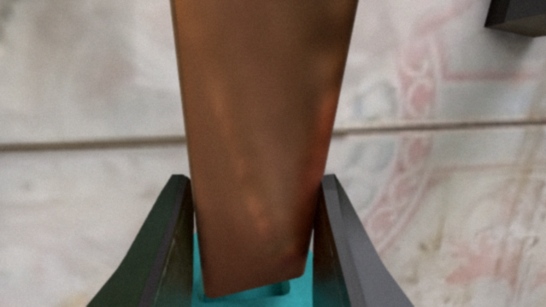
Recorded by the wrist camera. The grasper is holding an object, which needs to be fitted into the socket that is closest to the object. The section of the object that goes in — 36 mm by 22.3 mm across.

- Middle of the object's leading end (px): (251, 260)
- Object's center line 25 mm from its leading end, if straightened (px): (251, 211)
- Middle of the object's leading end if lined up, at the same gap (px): (243, 245)
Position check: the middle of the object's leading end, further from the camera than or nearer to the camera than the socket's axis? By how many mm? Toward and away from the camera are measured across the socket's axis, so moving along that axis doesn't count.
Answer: 7 mm nearer
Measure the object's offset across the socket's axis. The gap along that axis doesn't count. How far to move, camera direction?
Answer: 7 mm away from the camera.
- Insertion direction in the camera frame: [-0.05, 0.84, 0.55]
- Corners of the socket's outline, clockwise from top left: (201, 253), (282, 247), (291, 294), (196, 303)
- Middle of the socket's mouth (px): (243, 272)
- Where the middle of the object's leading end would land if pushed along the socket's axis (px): (250, 287)
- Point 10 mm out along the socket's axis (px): (243, 257)
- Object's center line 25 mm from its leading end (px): (252, 211)
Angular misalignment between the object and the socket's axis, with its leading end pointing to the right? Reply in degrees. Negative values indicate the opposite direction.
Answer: -1
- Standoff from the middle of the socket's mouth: 17 mm
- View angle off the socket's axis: 34°
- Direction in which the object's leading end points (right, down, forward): [-0.07, 0.83, 0.55]
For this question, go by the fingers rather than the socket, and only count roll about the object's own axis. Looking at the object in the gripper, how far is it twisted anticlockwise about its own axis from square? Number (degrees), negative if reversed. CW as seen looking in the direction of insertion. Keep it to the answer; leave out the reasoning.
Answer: 15
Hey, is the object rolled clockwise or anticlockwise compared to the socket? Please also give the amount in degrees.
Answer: 10° anticlockwise
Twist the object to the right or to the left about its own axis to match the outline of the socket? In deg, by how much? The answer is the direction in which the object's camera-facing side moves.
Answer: 10° left
